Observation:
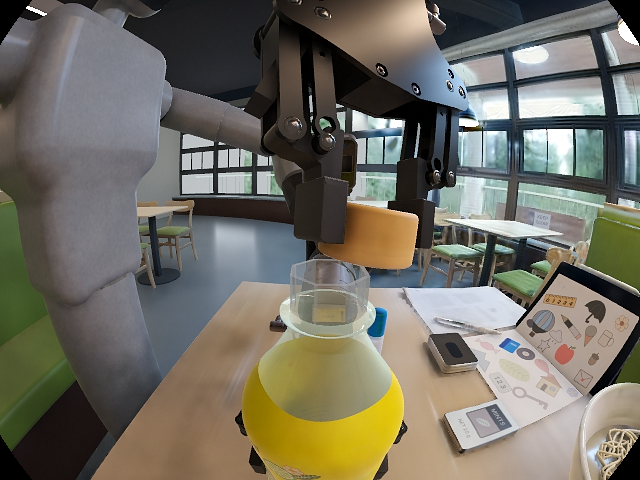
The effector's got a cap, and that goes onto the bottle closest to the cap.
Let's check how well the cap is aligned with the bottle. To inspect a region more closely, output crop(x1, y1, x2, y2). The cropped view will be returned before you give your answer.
crop(240, 130, 480, 370)
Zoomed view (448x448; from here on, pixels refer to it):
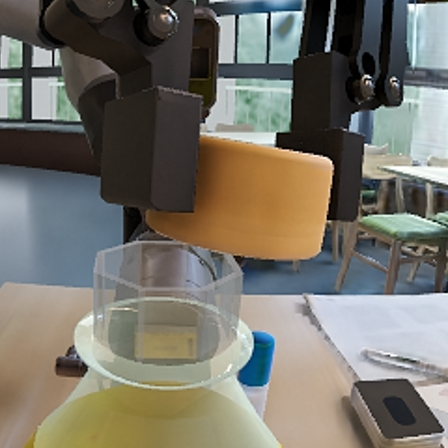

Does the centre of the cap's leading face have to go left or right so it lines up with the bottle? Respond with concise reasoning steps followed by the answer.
Bottom at [232, 235], bottle at [166, 262]
Gap along the axis ≈ 3.8 mm
Pushed straight on, it lands at [231, 255]
Its miss has a component of 63.9 px right
Scale that way ≈ 5.75 px/mm
Offset = 63.9 / 5.75 = 11.1 mm
=> left

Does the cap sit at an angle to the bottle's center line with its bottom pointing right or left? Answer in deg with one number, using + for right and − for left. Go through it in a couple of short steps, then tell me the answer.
Bottom at [232, 235]
10 mm back along its center line: [242, 179]
If it were straight, that would be at [236, 179]
The difference has a component of 6.2 px right
At about 5.72 px/mm, that's 6.2 / 5.72 = 1.1 mm
Its top leans asin(1.1 / 10) = 6° that way, so its bottom points left
=> -6

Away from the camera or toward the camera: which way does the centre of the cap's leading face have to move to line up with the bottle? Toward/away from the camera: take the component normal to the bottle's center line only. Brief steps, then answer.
Bottom at [232, 235], bottle at [166, 262]
Gap along the axis ≈ 3.8 mm
Pushed straight on, it lands at [231, 255]
Its miss has a component of 10.8 px away from the camera
Scale that way ≈ 1.9 px/mm
Offset = 10.8 / 1.9 = 5.7 mm
=> toward

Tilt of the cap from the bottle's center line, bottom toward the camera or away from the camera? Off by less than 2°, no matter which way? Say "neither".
toward

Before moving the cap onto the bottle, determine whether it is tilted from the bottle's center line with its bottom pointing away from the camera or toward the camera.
toward
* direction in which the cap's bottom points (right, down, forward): [-0.15, 0.98, 0.15]
